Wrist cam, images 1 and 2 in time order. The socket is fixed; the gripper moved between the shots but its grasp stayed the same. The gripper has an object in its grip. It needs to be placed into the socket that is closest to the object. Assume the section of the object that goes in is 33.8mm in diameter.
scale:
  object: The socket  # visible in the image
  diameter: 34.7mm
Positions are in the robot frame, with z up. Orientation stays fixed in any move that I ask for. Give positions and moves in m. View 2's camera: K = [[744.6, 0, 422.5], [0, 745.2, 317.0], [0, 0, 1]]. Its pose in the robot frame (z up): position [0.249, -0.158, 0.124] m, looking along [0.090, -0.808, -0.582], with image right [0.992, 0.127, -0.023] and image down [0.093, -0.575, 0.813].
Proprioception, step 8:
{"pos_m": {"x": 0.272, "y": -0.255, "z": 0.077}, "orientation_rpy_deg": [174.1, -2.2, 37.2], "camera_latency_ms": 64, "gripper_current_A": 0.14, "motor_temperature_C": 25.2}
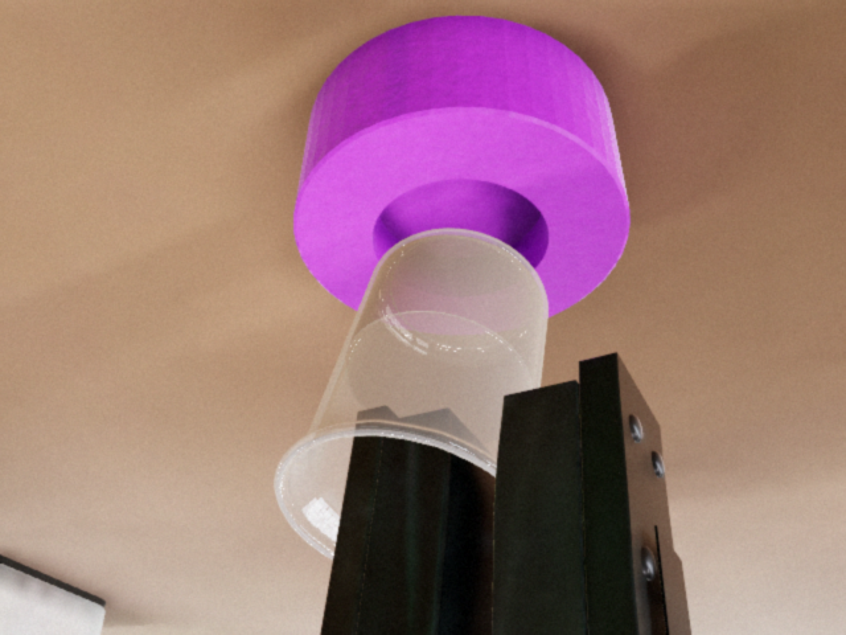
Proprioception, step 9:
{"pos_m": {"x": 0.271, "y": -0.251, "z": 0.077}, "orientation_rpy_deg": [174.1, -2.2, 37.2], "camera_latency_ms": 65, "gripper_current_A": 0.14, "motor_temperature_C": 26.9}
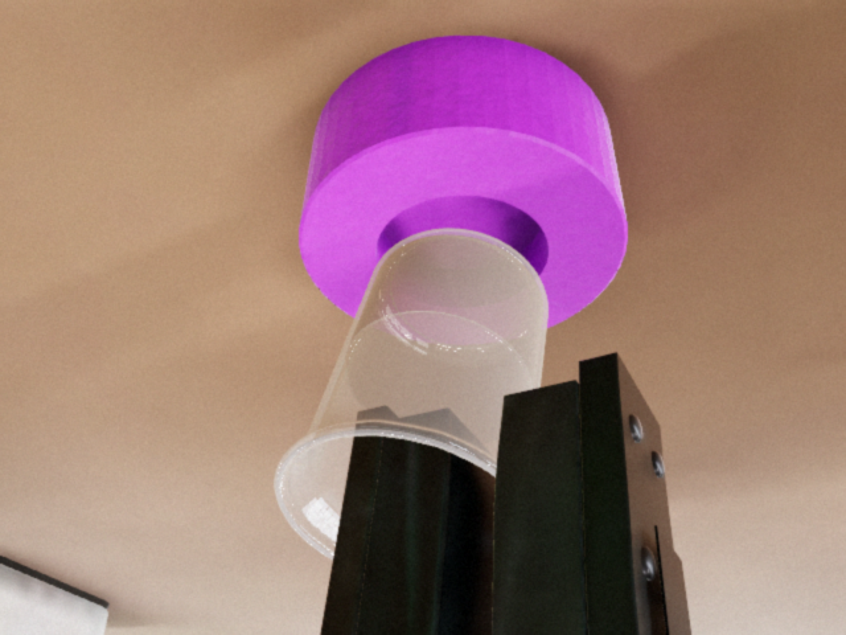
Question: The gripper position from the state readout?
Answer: {"x": 0.271, "y": -0.251, "z": 0.077}
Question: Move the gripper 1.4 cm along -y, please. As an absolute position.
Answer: {"x": 0.271, "y": -0.265, "z": 0.077}
